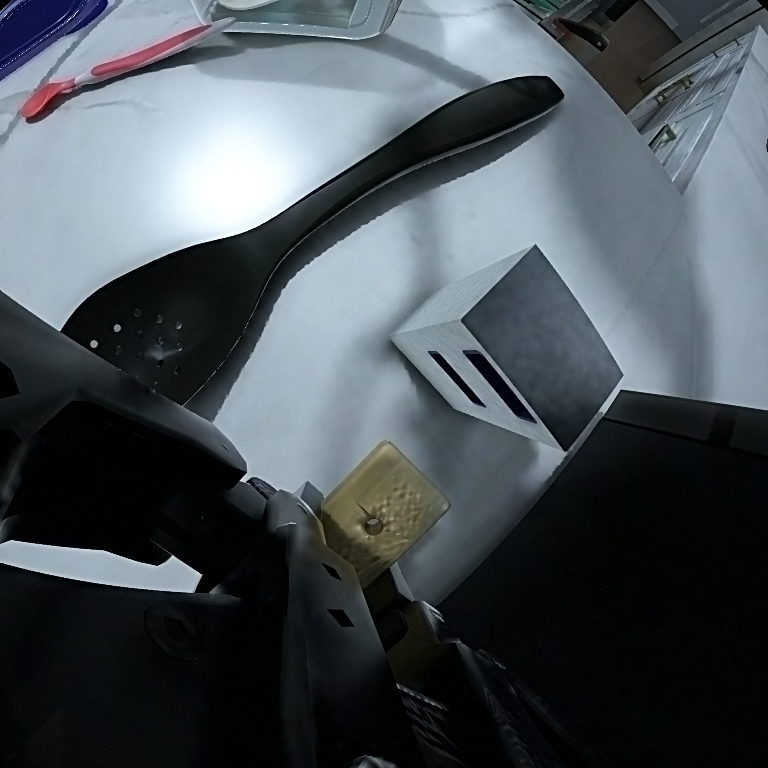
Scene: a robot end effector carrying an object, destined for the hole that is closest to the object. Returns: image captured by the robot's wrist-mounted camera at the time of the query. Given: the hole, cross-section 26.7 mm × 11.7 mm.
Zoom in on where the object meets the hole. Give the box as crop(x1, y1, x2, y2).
crop(330, 310, 610, 590)
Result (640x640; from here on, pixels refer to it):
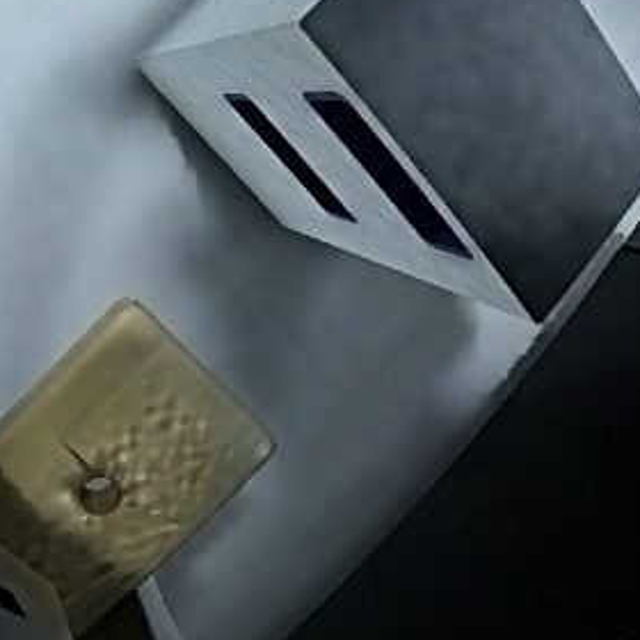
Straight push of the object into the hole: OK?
Not yet. Roll the object 9 degrees clockwise, as seen from its rear end. Shift the object 4.9 mm to the far side. Then guide it straight in.
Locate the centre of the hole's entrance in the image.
(389, 176)
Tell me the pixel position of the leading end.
(205, 365)
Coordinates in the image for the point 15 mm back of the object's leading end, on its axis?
(114, 454)
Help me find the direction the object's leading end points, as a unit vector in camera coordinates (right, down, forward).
[0.71, -0.70, 0.09]
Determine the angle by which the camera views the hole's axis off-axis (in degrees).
73 degrees
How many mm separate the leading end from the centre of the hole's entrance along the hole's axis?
33.4 mm
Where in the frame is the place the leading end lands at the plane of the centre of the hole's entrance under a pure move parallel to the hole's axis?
(395, 166)
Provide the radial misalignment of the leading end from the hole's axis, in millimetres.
4.9 mm
